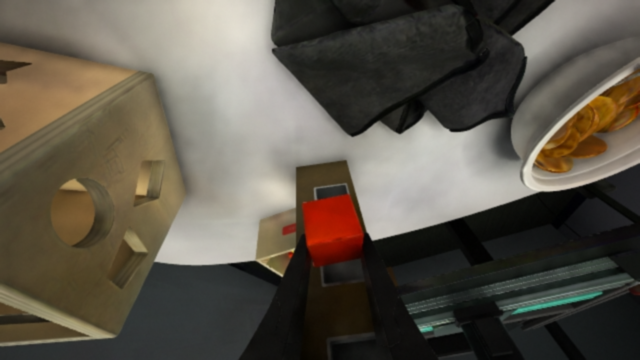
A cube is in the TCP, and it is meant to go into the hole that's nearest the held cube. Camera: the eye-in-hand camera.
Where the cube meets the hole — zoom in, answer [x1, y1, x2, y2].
[290, 180, 410, 300]
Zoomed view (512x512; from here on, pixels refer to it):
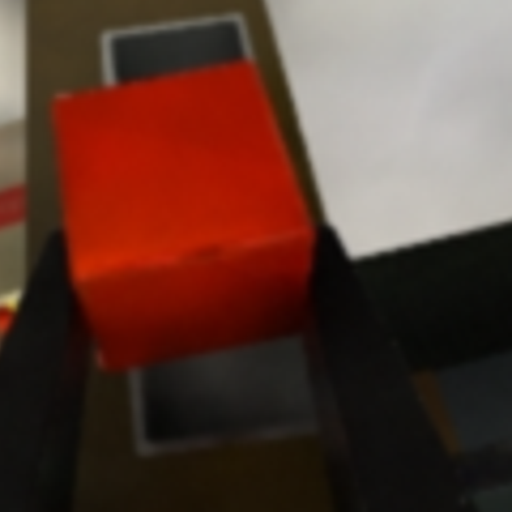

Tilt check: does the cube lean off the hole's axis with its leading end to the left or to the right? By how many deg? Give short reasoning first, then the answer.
Leading end at (185, 264)
20 mm back along its center line: (176, 194)
If it were straight, that would be at (175, 194)
The difference has a component of 0.1 px to the right
At about 7.33 px/mm, that's 0.1 / 7.33 = 0.0 mm
Its rear end leans asin(0.0 / 20) = 0° that way
=> 0 degrees

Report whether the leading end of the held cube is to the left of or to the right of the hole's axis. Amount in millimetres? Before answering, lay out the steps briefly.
Leading end at (185, 264), hole at (224, 342)
Gap along the axis ≈ 30.7 mm
Pushed straight in, it lands at (195, 346)
Its miss has a component of 29.0 px to the left
Scale that way ≈ 5.61 px/mm
Offset = 29.0 / 5.61 = 5.2 mm
=> 5.2 mm left

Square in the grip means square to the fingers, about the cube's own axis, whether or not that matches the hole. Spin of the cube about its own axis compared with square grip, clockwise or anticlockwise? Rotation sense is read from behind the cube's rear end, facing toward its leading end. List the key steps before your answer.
Across its leading end, its midline runs from (90, 283) to (279, 245)
Square in the fingers, that would run from (89, 266) to (283, 262)
So it's rolled about 11° anticlockwise
=> Anticlockwise

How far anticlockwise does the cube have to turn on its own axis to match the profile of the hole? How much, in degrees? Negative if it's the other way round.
-4

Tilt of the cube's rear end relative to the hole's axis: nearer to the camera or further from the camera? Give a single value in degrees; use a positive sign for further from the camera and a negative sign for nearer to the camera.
0

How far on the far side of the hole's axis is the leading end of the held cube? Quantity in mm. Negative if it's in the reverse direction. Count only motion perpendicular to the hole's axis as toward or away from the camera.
-0.4

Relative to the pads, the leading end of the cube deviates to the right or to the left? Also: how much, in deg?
1 degree right
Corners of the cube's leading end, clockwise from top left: (79, 203), (255, 168), (307, 335), (102, 377)
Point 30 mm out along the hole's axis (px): (218, 261)
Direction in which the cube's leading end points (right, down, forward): [0.11, 0.70, 0.71]
